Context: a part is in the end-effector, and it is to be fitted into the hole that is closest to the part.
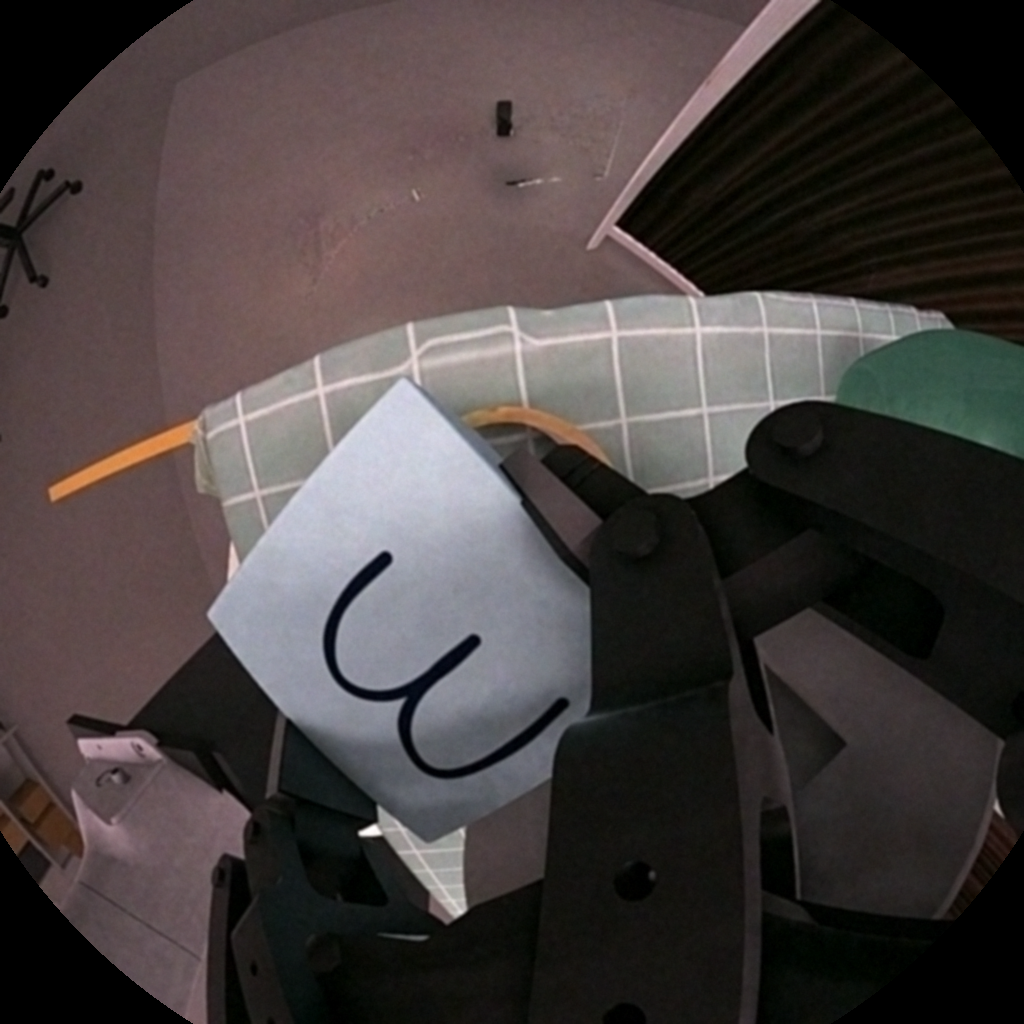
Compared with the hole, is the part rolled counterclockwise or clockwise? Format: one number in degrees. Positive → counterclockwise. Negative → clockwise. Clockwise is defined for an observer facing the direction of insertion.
1

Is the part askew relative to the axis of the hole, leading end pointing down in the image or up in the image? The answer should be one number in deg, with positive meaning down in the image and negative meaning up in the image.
9

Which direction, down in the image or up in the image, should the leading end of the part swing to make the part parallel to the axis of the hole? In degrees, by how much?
up, 9°

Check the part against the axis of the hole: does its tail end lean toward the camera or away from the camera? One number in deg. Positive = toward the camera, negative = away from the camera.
-12

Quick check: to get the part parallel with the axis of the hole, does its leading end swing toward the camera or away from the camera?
away

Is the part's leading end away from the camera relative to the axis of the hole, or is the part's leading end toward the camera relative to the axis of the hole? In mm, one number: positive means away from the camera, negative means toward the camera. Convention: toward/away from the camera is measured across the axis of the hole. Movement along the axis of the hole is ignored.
19.6

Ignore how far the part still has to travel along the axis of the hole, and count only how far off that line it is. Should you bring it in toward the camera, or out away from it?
In toward the camera

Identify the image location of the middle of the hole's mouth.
[663, 738]

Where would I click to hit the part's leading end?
[544, 697]

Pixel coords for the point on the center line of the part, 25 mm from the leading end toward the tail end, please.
[477, 631]

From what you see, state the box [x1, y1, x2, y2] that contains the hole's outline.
[548, 590, 856, 920]

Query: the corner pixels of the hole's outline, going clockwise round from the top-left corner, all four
[548, 726], [696, 590], [856, 734], [597, 920]

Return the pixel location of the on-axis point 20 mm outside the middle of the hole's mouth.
[617, 707]

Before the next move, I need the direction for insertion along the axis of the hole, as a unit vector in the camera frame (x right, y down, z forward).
[0.73, 0.65, 0.22]

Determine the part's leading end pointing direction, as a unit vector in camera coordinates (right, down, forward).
[0.68, 0.73, -0.02]

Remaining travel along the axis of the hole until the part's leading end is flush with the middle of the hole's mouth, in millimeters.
25.1 mm

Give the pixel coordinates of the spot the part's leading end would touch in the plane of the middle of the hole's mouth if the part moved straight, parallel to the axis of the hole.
[605, 736]

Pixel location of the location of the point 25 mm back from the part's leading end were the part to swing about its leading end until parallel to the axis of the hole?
[470, 646]
